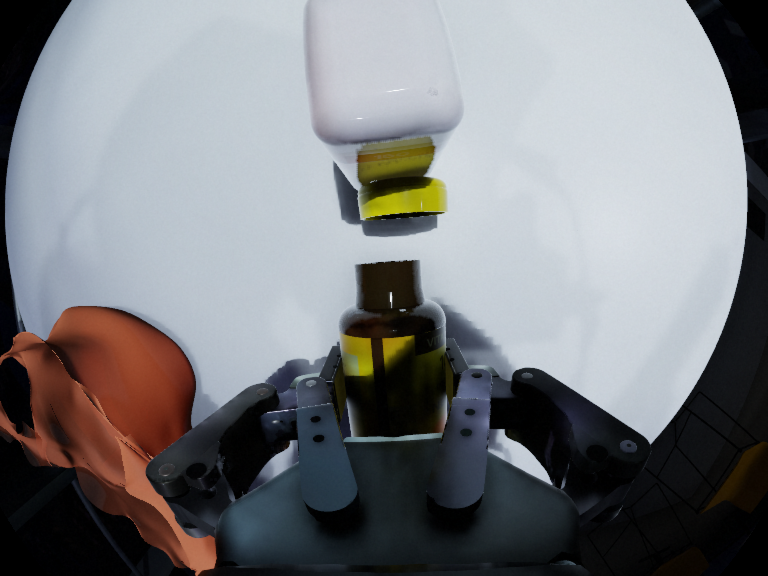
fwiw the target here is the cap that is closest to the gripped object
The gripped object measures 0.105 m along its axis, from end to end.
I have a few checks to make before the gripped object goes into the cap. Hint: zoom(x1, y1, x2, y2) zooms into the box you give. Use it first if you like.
zoom(210, 90, 580, 460)
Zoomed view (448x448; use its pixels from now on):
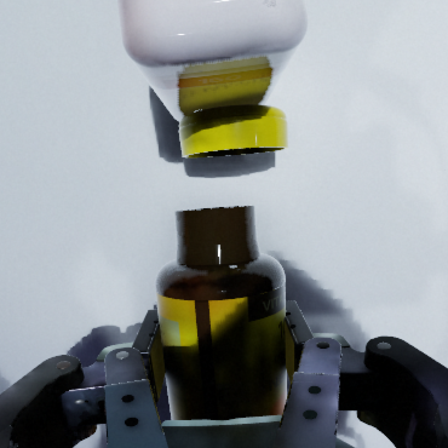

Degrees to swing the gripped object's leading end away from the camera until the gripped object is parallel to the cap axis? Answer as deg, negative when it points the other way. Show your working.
If it were straight, the gripped object would be seen about 95° from end-on
It's seen about 91° from end-on
Its tail end leans 95 - 91 = 4° closer to the camera, so its leading end points farther from the camera
Final answer: -4
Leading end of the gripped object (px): (214, 208)
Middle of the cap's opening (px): (235, 152)
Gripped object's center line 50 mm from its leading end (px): (223, 334)
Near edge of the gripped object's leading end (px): (213, 208)
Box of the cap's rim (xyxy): [187, 147, 285, 157]
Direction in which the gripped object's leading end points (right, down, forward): [-0.07, -0.99, -0.10]
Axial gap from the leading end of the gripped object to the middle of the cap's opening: 20.2 mm
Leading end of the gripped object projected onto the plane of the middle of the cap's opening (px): (209, 154)
